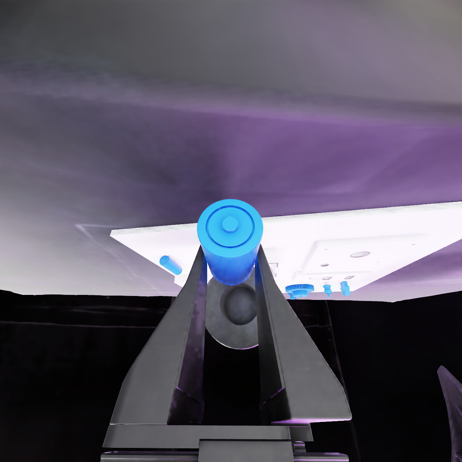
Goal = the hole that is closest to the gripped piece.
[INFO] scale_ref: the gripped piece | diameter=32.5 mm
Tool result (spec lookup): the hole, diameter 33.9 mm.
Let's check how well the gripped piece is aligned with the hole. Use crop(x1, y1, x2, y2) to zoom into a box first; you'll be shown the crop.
crop(140, 180, 310, 350)
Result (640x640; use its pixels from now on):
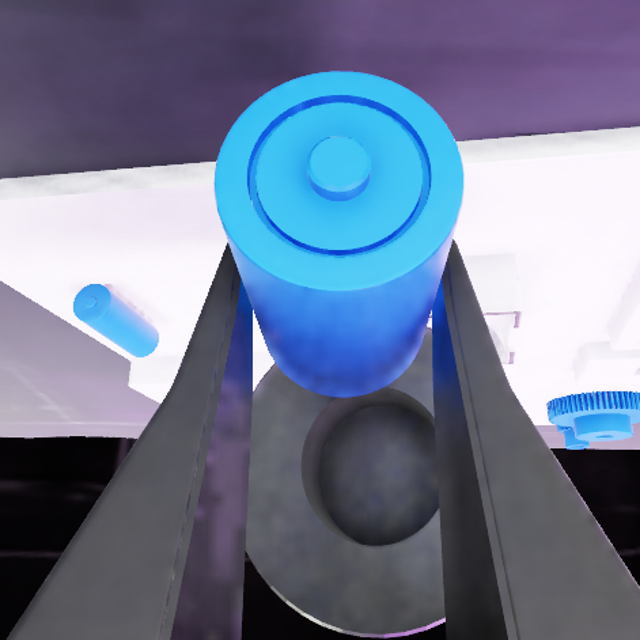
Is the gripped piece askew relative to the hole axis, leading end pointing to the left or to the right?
Left
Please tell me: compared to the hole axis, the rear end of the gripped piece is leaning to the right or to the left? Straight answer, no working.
Right
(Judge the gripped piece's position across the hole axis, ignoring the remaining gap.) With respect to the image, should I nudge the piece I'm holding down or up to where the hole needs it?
down
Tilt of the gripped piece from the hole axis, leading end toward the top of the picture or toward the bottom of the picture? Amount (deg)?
0°
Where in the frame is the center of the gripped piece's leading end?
[343, 314]
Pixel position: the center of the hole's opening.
[374, 462]
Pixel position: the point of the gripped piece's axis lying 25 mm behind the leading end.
[342, 267]
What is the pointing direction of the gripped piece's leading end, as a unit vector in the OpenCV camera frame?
[0.01, 0.47, 0.88]
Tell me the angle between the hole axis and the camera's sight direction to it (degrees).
10
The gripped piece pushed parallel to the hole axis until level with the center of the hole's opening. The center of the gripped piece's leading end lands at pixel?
[367, 361]
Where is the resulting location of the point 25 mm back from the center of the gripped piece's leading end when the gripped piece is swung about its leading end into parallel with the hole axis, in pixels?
[319, 269]
